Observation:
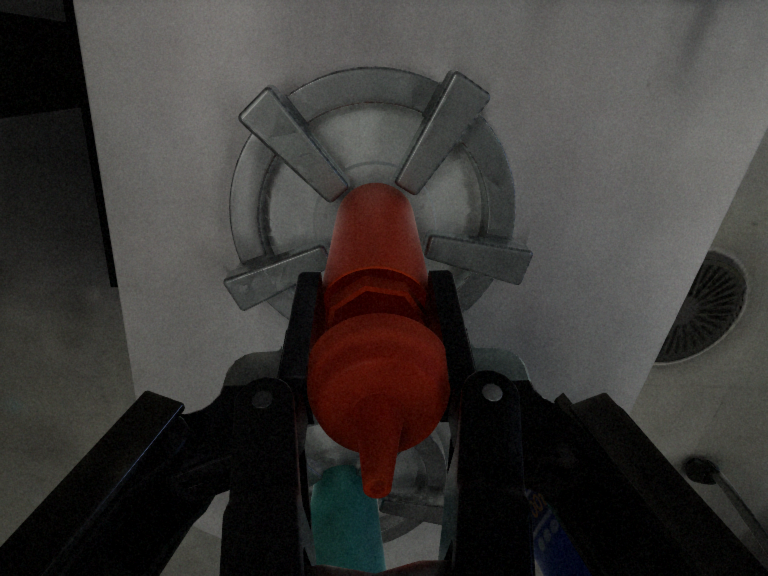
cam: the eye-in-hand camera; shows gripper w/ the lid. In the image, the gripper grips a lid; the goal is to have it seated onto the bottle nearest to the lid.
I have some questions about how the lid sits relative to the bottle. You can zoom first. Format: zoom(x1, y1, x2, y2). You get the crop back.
zoom(170, 206, 540, 576)
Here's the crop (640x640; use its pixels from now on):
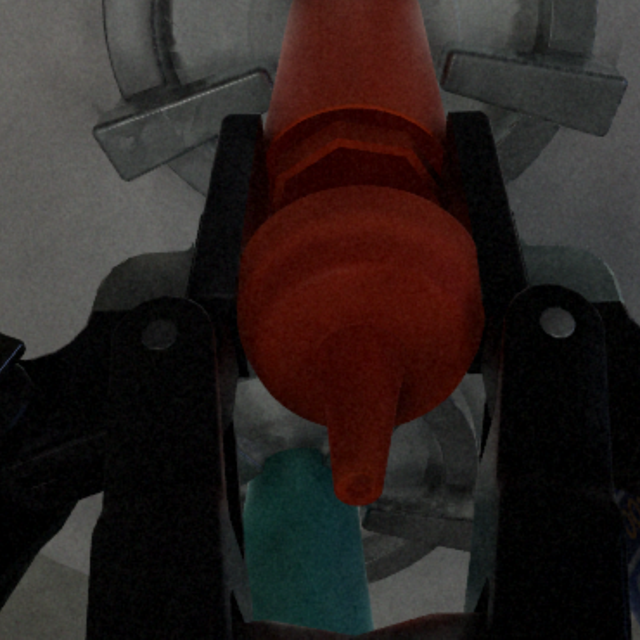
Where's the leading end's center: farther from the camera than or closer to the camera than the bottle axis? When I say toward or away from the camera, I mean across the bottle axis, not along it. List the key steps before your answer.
Leading end at x=361, y=291, bottle at x=357, y=220
Gap along the axis ≈ 14.6 mm
Pushed straight on, it lands at x=356, y=234
Its miss has a component of 14.3 px farther from the camera
Scale that way ≈ 5.33 px/mm
Offset = 14.3 / 5.33 = 2.7 mm
So: Farther
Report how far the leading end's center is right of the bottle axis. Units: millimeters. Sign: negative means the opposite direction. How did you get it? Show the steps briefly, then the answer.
Leading end at x=361, y=291, bottle at x=357, y=220
Gap along the axis ≈ 14.6 mm
Pushed straight on, it lands at x=356, y=234
Its miss has a component of 1.1 px left
Scale that way ≈ 6.3 px/mm
Offset = 1.1 / 6.3 = 0.2 mm
So: -0.2
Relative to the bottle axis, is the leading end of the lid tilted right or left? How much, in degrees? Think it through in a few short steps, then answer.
Leading end at x=361, y=291
30 mm back along its center line: x=369, y=466
If it were straight, that would be at x=374, y=466
The difference has a component of 4.6 px left
At about 9.46 px/mm, that's 4.6 / 9.46 = 0.5 mm
Its rear end leans asin(0.5 / 30) = 1° that way, so its leading end points right
So: Right, 1°
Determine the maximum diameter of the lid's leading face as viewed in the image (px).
250 px
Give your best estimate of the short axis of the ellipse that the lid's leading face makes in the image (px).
201 px
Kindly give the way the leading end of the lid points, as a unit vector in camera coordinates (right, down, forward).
[-0.04, -0.44, 0.90]
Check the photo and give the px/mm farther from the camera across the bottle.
5.4
